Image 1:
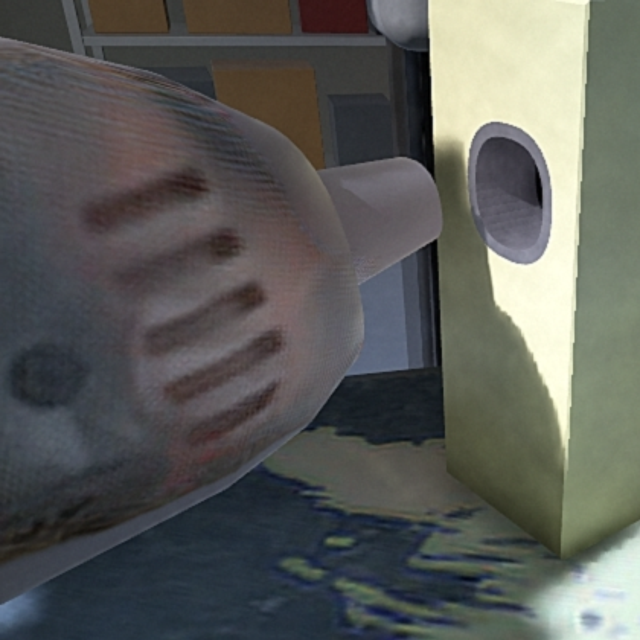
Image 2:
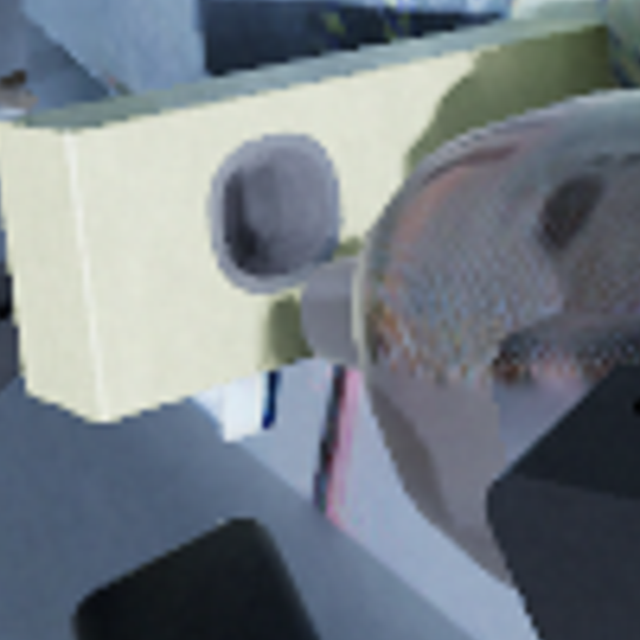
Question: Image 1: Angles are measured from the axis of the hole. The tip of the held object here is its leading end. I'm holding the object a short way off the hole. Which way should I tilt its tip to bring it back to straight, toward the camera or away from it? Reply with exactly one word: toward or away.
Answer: toward
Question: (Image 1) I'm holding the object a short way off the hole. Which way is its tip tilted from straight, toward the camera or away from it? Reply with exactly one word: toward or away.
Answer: away
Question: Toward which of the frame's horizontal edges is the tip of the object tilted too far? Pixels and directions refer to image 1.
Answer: Toward the top edge
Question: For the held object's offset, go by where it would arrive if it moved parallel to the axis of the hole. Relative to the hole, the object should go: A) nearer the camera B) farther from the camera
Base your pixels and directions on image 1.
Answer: A
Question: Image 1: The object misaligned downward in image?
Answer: No
